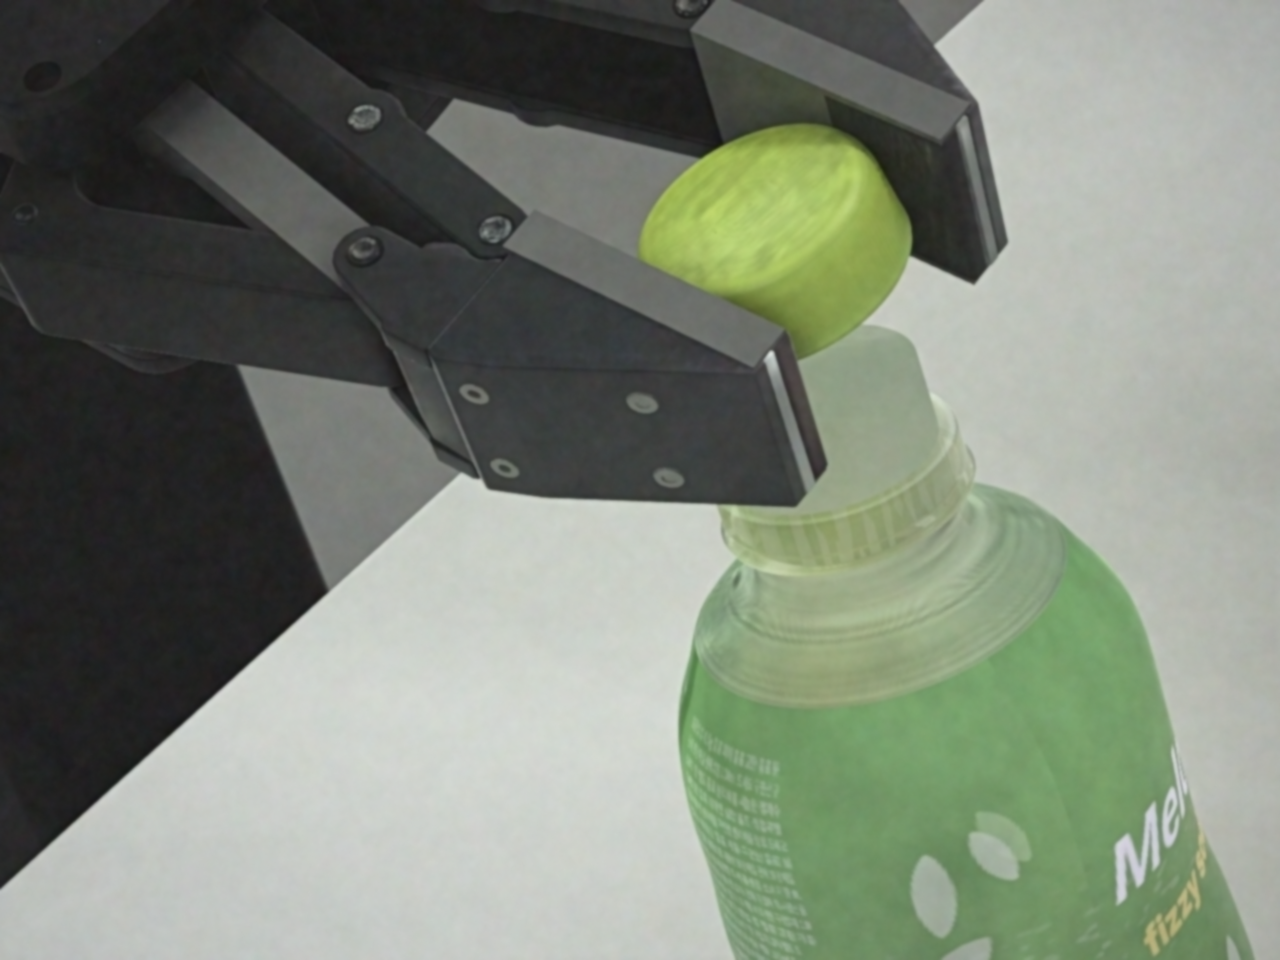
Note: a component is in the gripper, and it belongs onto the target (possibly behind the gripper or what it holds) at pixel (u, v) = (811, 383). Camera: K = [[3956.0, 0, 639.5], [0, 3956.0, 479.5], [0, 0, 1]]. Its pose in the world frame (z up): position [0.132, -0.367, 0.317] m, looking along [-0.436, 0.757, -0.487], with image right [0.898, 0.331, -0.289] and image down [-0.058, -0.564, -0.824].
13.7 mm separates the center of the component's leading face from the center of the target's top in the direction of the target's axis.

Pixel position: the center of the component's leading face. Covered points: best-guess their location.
(790, 277)
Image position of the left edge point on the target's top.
(705, 417)
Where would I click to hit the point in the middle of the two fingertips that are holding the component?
(882, 306)
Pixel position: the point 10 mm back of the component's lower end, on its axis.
(755, 216)
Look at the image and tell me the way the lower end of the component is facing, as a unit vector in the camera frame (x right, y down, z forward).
[0.42, 0.67, 0.61]
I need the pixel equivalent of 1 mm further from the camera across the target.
4.1
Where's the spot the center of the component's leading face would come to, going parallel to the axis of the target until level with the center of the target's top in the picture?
(821, 376)
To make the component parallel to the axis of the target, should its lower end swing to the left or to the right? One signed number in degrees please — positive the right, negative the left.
-9
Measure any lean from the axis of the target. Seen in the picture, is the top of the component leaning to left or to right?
left
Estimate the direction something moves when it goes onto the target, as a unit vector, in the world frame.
[0.00, 0.00, -1.00]
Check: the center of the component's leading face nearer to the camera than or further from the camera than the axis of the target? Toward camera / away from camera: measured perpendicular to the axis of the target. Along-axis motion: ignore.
further
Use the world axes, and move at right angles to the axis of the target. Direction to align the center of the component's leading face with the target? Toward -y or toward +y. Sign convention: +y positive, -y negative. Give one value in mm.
-1.4
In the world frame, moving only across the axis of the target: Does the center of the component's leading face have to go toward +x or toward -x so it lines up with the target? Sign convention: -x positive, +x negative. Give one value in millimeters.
+0.9
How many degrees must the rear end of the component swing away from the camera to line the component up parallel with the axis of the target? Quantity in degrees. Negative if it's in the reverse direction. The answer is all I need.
+9
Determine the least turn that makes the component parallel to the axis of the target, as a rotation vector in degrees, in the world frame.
[-13, 4, 0]
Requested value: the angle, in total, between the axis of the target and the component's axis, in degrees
13°
